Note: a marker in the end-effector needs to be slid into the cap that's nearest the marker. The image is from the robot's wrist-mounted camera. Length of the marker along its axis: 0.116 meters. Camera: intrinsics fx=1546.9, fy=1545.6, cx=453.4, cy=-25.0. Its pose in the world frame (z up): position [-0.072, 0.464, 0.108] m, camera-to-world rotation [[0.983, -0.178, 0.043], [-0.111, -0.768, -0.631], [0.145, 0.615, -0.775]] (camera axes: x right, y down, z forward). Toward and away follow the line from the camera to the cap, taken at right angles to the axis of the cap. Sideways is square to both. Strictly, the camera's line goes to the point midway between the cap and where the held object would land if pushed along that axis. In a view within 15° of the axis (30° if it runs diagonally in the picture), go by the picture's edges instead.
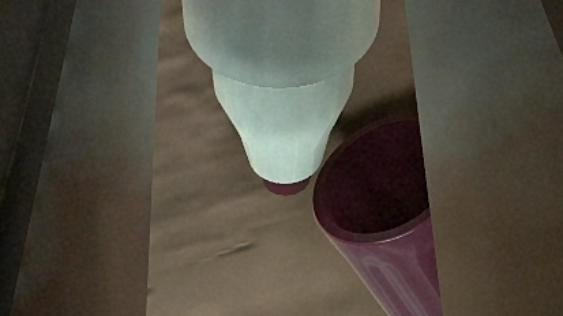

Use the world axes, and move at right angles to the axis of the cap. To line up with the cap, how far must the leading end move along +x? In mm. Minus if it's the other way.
9
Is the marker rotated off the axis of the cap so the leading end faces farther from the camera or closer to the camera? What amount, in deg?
farther, 15 degrees
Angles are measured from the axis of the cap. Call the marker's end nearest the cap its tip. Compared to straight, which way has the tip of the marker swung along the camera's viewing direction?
Away from the camera
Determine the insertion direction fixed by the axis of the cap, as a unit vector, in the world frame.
[0.26, -0.97, 0.01]
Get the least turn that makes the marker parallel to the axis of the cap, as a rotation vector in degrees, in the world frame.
[-7, -2, 24]
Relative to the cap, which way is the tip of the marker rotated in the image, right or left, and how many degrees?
Left, 20 degrees
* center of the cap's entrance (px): (387, 175)
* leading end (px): (286, 186)
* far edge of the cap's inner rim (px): (360, 136)
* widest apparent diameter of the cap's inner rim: 143 px
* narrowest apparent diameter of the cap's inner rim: 97 px
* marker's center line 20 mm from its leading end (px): (283, 49)
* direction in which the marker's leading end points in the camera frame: [-0.06, 0.72, 0.69]
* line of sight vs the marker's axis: 38 degrees
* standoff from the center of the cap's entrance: 3 mm
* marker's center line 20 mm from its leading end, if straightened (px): (192, 51)
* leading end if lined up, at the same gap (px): (376, 158)
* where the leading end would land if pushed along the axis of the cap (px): (298, 202)
